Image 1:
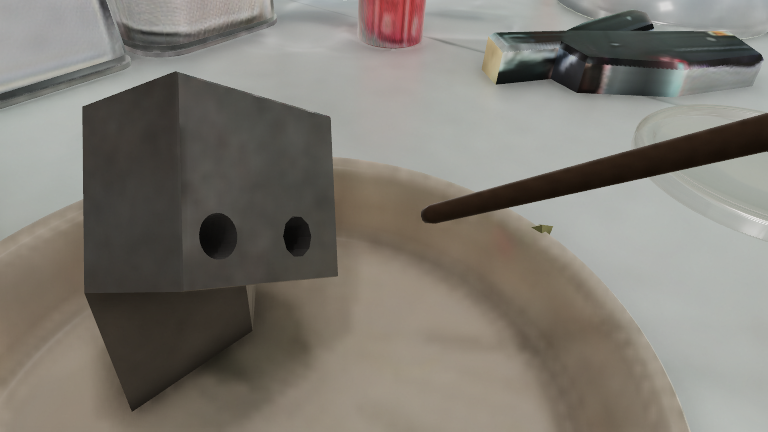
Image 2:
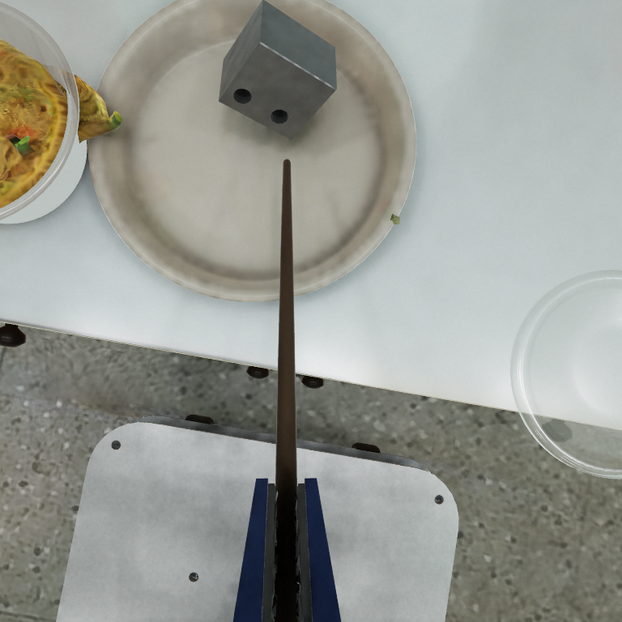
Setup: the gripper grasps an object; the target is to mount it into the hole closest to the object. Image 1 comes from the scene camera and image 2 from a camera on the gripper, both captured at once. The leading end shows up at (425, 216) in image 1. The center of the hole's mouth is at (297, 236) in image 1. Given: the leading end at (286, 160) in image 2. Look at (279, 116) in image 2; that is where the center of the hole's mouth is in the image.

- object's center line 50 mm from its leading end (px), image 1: (690, 150)
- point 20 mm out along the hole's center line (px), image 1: (366, 230)
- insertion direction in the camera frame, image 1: [-0.83, 0.09, 0.55]
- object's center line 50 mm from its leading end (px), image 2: (286, 228)
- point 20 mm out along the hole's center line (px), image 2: (278, 142)
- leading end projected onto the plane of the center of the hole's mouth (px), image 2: (287, 117)
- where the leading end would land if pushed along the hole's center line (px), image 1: (308, 227)

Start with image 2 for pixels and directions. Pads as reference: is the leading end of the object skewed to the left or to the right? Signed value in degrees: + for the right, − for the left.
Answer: 0.1

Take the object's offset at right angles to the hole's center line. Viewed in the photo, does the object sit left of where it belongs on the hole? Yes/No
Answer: No

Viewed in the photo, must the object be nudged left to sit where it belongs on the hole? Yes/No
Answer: Yes

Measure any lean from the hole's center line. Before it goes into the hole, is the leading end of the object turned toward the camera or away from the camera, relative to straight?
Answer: away

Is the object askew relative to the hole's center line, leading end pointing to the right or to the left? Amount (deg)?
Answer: left, 0.7°

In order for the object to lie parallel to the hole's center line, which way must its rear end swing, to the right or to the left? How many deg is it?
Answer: left, 0.7°

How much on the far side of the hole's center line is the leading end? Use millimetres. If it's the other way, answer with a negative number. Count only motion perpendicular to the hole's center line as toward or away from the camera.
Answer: 0.3

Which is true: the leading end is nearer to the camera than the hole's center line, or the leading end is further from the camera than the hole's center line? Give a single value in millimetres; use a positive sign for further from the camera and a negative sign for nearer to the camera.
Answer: 0.3

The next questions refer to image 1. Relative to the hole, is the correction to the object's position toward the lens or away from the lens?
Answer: Toward the lens

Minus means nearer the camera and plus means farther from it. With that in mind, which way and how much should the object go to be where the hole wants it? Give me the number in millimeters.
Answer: -4.3 mm
